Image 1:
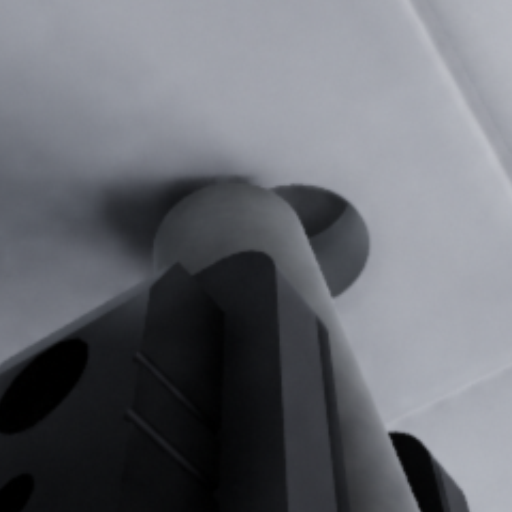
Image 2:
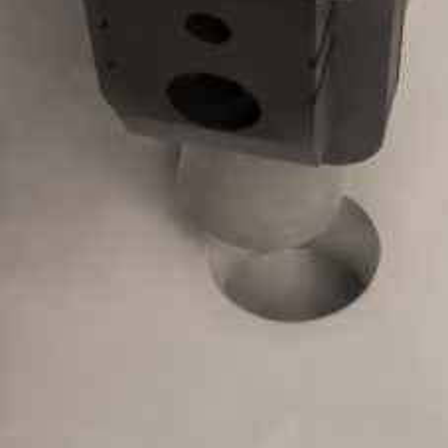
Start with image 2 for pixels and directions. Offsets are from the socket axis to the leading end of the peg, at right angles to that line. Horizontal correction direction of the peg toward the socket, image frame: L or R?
R

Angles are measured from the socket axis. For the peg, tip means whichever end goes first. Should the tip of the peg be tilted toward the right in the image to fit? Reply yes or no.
yes

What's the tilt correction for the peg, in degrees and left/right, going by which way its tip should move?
9° right

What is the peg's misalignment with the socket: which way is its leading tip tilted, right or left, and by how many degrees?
Left, 9 degrees

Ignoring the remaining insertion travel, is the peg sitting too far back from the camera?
Yes.

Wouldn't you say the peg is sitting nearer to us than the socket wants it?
No

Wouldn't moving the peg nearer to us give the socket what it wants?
Yes
